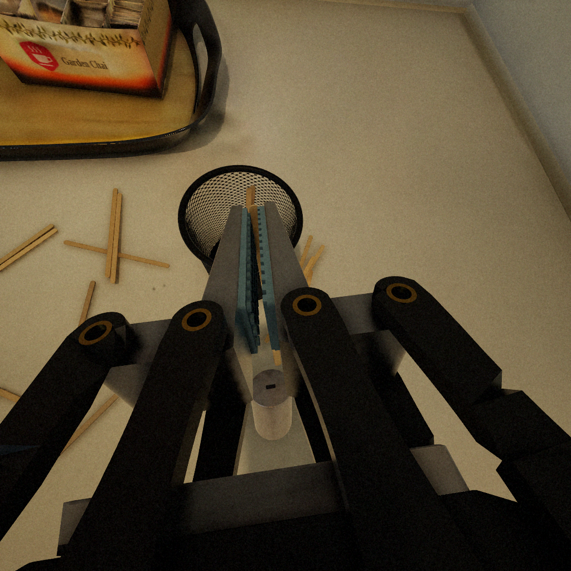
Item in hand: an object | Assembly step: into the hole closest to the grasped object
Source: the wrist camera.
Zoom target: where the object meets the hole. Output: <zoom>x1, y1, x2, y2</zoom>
<zoom>220, 310, 320, 410</zoom>
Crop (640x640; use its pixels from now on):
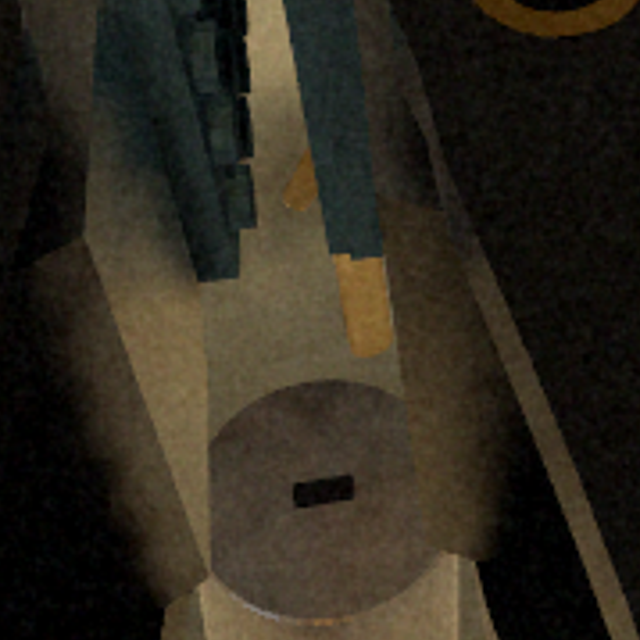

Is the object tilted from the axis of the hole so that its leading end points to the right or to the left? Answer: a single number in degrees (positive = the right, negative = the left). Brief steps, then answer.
Leading end at (372, 352)
10 mm back along its center line: (362, 291)
If it were straight, that would be at (369, 289)
The difference has a component of 7.0 px to the left
At about 9.57 px/mm, that's 7.0 / 9.57 = 0.7 mm
Its rear end leans asin(0.7 / 10) = 4° that way, so its leading end points to the right
Answer: 4

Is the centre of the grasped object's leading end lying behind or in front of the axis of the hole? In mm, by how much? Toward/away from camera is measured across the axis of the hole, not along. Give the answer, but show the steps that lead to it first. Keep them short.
Leading end at (372, 352), hole at (323, 491)
Gap along the axis ≈ 12.5 mm
Pushed straight in, it lands at (375, 424)
Its miss has a component of 62.3 px away from the viewer
Scale that way ≈ 7.95 px/mm
Offset = 62.3 / 7.95 = 7.8 mm
Answer: Behind, 7.8 mm

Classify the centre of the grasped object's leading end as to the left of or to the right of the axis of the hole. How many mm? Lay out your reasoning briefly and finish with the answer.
Leading end at (372, 352), hole at (323, 491)
Gap along the axis ≈ 12.5 mm
Pushed straight in, it lands at (375, 424)
Its miss has a component of 55.0 px to the right
Scale that way ≈ 9.08 px/mm
Offset = 55.0 / 9.08 = 6.1 mm
Answer: Right, 6.1 mm
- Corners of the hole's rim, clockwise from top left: (291, 483), (352, 473), (356, 498), (294, 509)
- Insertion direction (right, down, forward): [0.01, 0.84, 0.55]
